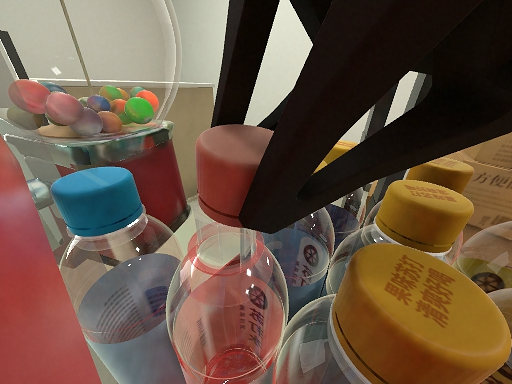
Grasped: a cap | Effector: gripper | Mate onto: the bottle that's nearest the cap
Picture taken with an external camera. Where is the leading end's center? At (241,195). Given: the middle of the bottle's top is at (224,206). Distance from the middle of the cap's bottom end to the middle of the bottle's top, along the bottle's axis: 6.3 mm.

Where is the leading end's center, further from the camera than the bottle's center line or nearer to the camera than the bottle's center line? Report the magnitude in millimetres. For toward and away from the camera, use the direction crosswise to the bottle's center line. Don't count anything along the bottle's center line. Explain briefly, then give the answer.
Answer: Leading end at (241,195), bottle at (224,206)
Gap along the axis ≈ 6.3 mm
Pushed straight on, it lands at (242,210)
Its miss has a component of 5.5 px nearer to the camera
Scale that way ≈ 1.49 px/mm
Offset = 5.5 / 1.49 = 3.7 mm
Final answer: 3.7 mm nearer
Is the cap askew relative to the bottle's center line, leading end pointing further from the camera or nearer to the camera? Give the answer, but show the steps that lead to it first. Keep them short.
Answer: Leading end at (241,195)
20 mm back along its center line: (247,141)
If it were straight, that would be at (241,138)
The difference has a component of 2.8 px nearer to the camera
At about 0.89 px/mm, that's 2.8 / 0.89 = 3.1 mm
Its upper end leans asin(3.1 / 20) = 9° that way, so its leading end points further from the camera
Final answer: further
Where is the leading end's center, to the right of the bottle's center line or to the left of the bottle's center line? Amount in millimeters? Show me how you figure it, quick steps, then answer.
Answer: Leading end at (241,195), bottle at (224,206)
Gap along the axis ≈ 6.3 mm
Pushed straight on, it lands at (242,210)
Its miss has a component of 17.2 px to the right
Scale that way ≈ 2.72 px/mm
Offset = 17.2 / 2.72 = 6.3 mm
Final answer: 6.3 mm right
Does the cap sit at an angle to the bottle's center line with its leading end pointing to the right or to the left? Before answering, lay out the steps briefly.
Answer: Leading end at (241,195)
20 mm back along its center line: (247,141)
If it were straight, that would be at (241,138)
The difference has a component of 5.1 px to the right
At about 3.4 px/mm, that's 5.1 / 3.4 = 1.5 mm
Its upper end leans asin(1.5 / 20) = 4° that way, so its leading end points to the left
Final answer: left
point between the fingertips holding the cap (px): (234,195)
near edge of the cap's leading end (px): (244,227)
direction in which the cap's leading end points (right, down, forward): [-0.12, 0.79, 0.60]
